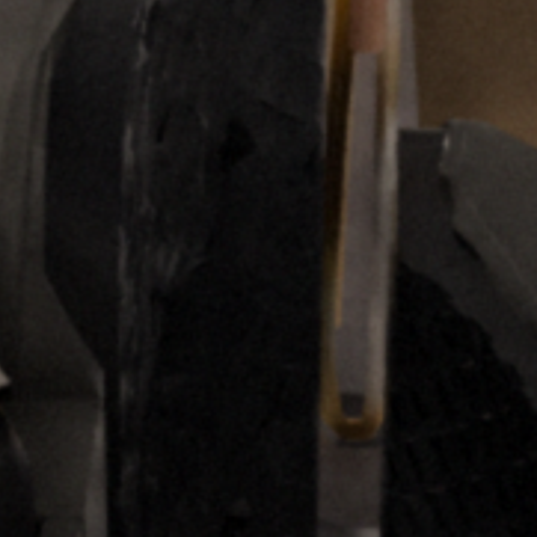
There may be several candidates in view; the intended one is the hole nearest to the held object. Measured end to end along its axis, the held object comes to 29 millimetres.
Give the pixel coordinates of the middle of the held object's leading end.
(351, 439)

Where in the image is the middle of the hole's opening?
(385, 420)

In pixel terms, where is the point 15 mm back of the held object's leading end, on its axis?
(362, 196)

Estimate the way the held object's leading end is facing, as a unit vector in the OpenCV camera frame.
[-0.07, 0.92, 0.37]

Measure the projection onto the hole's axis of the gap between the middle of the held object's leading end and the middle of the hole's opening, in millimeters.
0.2

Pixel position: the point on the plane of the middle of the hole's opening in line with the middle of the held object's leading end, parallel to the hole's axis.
(351, 442)

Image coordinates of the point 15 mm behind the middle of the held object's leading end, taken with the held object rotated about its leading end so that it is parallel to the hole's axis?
(363, 220)

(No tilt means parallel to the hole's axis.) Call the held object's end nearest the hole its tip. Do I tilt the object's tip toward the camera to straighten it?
No.

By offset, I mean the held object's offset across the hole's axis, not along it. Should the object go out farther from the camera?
Yes

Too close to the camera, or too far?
Too close.
